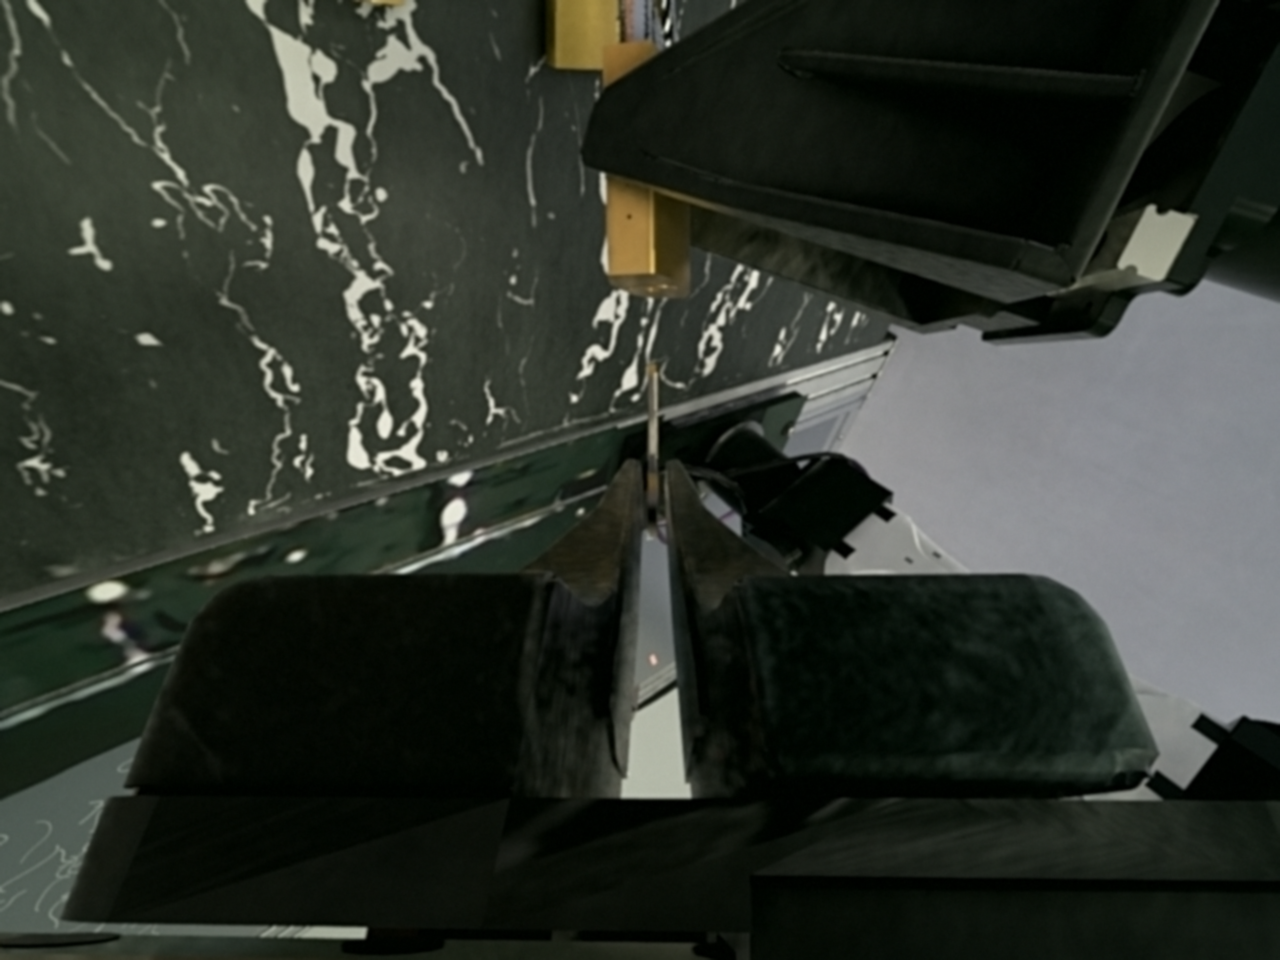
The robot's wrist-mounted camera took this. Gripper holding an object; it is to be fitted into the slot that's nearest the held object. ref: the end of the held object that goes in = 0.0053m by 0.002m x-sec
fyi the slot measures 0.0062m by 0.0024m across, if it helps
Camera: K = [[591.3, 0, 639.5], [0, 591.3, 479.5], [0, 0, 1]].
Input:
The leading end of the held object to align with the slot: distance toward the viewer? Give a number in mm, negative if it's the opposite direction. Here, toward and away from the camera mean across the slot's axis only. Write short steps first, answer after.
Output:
Leading end at (651,364), slot at (652,289)
Gap along the axis ≈ 16.7 mm
Pushed straight in, it lands at (651,289)
Its miss has a component of 0.1 px away from the viewer
Scale that way ≈ 0.47 px/mm
Offset = 0.1 / 0.47 = 0.2 mm
Answer: 0.2
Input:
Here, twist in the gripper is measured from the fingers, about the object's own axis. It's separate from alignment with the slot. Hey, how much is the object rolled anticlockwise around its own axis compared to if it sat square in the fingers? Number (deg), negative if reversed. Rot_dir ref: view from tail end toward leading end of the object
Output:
2
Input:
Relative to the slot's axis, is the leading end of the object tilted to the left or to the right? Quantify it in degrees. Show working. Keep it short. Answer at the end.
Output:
Leading end at (651,364)
30 mm back along its center line: (652,489)
If it were straight, that would be at (653,490)
The difference has a component of 0.5 px to the left
At about 4.1 px/mm, that's 0.5 / 4.1 = 0.1 mm
Its tail end leans asin(0.1 / 30) = 0° that way
Answer: 0°
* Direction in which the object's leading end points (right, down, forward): [-0.01, -0.98, -0.21]
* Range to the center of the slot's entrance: 14.1 cm
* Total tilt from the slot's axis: 0°
